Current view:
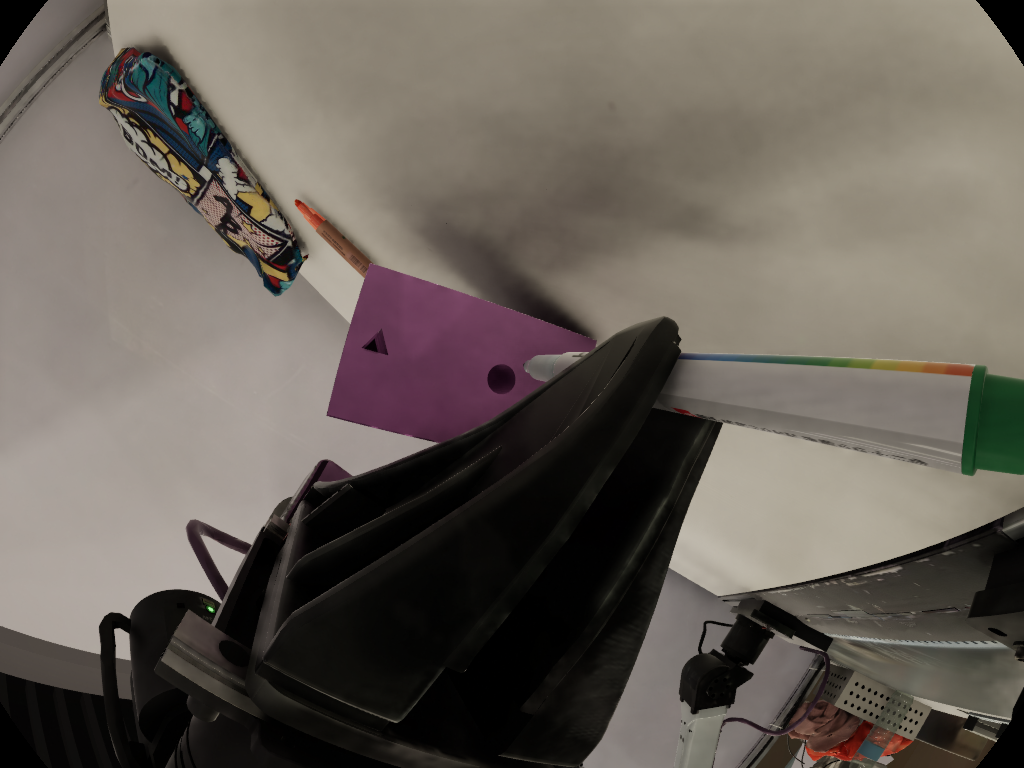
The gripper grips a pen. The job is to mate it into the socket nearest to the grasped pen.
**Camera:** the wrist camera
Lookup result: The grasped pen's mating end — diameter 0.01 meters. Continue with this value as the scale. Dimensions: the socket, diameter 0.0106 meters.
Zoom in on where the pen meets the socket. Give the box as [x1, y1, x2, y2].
[450, 320, 580, 450]
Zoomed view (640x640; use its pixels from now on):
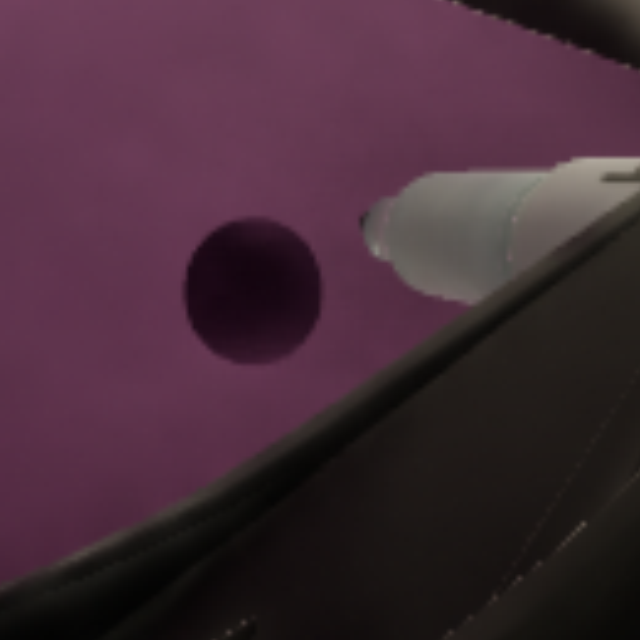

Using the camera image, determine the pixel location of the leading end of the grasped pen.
(372, 226)

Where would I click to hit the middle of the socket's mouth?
(254, 291)

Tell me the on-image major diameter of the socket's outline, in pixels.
148 px

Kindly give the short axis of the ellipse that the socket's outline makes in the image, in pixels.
137 px

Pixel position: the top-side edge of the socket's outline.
(252, 216)

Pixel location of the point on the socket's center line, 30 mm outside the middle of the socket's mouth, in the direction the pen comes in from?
(440, 295)

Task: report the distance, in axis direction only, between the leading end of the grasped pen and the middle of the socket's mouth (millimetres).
7 mm

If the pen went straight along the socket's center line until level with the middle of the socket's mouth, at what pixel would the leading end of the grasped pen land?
(331, 228)

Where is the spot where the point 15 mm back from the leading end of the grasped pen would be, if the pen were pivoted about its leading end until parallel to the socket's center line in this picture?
(471, 221)

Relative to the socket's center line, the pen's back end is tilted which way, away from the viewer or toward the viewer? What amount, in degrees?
toward, 4°

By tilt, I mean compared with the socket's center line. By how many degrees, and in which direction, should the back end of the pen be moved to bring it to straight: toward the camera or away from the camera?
4°, away from the camera

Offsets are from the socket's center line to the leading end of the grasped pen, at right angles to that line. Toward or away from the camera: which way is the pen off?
Away from the camera

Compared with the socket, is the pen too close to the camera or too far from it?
Too far

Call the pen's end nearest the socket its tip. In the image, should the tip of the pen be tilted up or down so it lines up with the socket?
down

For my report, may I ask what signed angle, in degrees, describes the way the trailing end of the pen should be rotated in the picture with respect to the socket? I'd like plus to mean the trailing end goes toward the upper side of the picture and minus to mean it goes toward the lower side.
+3°

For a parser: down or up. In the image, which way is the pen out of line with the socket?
up

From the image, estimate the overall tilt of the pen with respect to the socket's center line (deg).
5°
